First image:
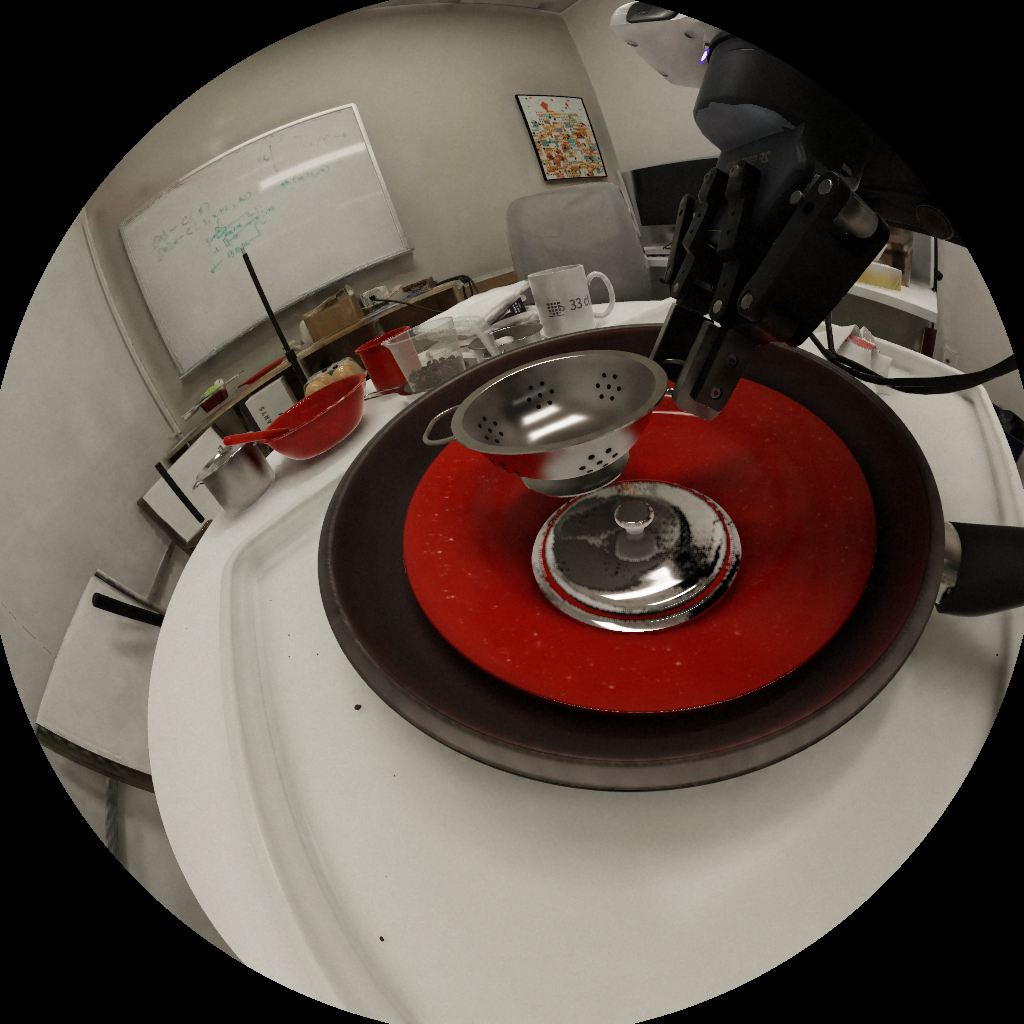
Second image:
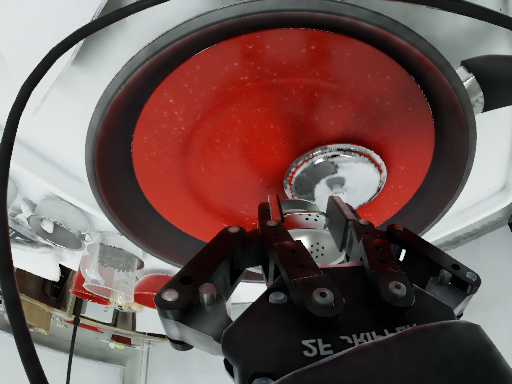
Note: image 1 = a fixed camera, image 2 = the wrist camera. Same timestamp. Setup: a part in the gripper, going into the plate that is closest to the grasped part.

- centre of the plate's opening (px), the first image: (636, 456)
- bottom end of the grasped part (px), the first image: (574, 460)
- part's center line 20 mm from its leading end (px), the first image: (565, 427)
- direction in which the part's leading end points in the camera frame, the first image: [0.30, 0.72, 0.62]
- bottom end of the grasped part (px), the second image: (289, 216)
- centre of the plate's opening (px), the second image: (288, 187)
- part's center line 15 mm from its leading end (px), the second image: (291, 230)
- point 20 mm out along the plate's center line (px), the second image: (290, 207)
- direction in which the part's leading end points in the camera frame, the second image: [0.00, -0.80, 0.59]
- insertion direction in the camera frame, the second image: [0.00, -0.78, 0.62]
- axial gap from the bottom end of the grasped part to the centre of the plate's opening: 6.7 mm
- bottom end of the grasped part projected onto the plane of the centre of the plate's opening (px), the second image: (289, 210)
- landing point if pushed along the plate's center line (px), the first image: (576, 471)
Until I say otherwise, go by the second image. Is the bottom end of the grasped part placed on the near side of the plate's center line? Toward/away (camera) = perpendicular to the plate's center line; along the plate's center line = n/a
no
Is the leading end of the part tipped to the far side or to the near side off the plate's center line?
near side
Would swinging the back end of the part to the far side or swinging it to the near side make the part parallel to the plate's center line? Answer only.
near side
